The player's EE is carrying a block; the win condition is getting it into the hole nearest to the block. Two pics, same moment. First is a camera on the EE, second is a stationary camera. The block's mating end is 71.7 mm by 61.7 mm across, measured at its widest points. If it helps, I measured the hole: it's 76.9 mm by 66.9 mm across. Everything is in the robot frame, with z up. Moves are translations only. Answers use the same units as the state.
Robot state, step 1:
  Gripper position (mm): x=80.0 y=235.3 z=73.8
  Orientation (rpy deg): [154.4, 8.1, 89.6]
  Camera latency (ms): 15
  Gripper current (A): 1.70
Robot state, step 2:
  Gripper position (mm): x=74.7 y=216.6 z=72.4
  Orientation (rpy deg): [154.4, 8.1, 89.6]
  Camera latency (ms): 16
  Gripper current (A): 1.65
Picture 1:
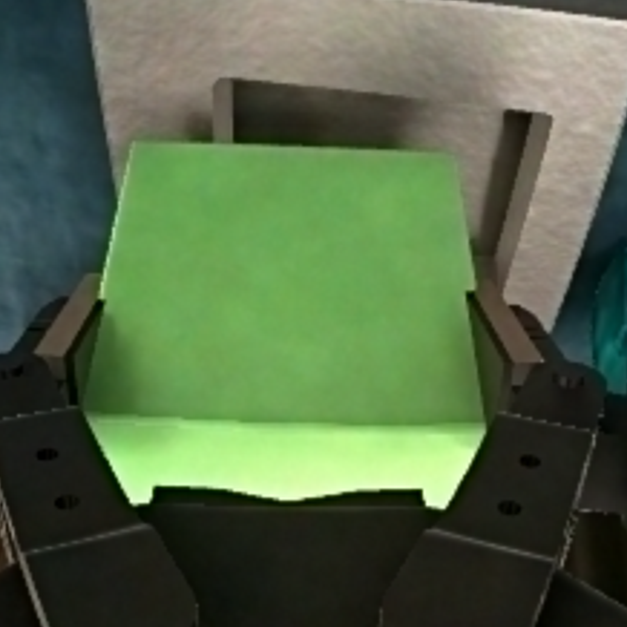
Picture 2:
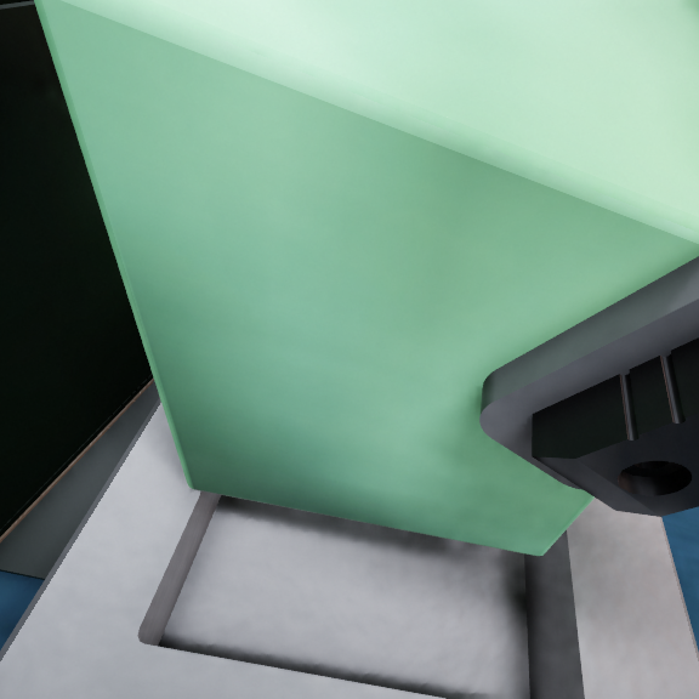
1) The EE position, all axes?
x=74.7 y=216.6 z=72.4
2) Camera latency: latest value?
16 ms
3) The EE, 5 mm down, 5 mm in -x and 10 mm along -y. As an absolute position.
x=69.7 y=206.6 z=67.4
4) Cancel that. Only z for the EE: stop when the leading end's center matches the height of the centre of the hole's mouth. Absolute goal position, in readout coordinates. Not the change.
x=74.7 y=216.6 z=66.0
